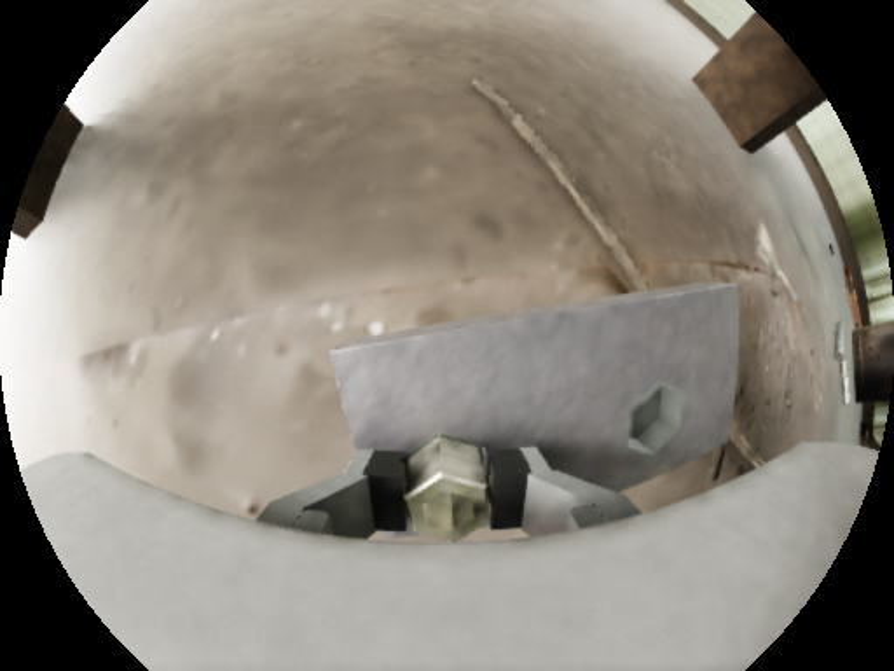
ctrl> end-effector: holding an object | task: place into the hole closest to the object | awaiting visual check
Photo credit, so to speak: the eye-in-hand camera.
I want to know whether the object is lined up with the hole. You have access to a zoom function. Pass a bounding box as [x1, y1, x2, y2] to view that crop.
[360, 360, 550, 550]
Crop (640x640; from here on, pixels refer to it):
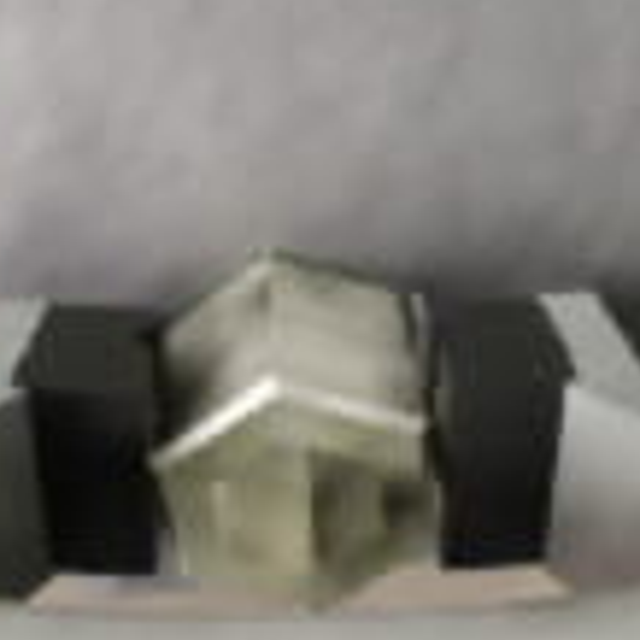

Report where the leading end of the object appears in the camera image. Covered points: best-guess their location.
(293, 366)

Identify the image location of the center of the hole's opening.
(297, 379)

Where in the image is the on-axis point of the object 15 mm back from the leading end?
(297, 459)

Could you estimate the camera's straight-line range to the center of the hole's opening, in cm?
10.0 cm

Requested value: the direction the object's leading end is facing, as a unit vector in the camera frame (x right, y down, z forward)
[-0.02, -0.11, 0.99]

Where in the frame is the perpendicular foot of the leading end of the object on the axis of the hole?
(297, 382)

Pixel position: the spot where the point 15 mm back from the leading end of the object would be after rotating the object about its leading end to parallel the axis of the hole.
(295, 462)

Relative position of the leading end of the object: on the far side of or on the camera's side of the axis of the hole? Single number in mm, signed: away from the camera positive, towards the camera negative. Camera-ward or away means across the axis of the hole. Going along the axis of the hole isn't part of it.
-2
